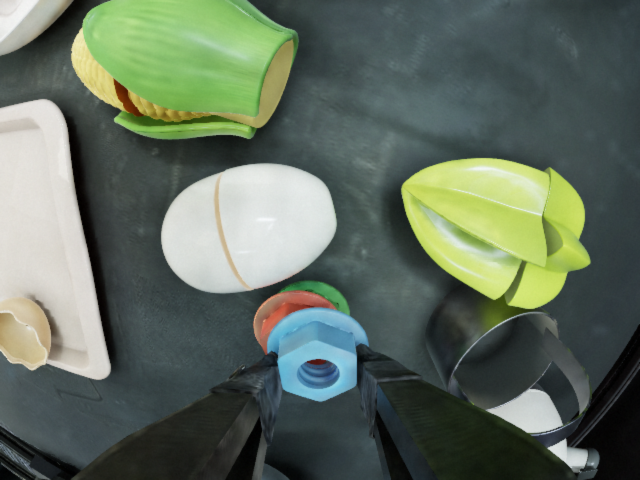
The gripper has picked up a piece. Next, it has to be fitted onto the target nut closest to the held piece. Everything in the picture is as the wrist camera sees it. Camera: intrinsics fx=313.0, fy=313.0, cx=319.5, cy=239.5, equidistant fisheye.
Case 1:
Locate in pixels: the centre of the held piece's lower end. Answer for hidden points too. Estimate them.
(317,348)
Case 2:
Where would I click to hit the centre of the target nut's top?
(297,349)
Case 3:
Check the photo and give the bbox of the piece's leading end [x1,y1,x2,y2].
[267, 306, 368, 382]
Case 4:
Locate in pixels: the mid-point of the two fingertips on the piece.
(318,358)
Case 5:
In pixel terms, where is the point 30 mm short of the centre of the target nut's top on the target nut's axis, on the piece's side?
(293,416)
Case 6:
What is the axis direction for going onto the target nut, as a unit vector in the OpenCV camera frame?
[-0.02, -0.35, 0.94]
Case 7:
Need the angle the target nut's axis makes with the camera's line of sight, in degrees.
40 degrees
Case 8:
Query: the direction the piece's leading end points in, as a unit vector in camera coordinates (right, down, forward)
[-0.02, -0.33, 0.94]
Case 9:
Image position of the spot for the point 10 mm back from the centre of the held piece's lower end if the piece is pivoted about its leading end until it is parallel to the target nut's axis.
(318,368)
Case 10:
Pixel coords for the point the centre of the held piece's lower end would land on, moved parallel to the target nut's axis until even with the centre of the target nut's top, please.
(317,343)
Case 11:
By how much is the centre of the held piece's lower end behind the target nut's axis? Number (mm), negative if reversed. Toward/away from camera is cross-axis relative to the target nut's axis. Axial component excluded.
-2.9
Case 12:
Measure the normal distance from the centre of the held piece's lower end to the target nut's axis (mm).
7.7 mm
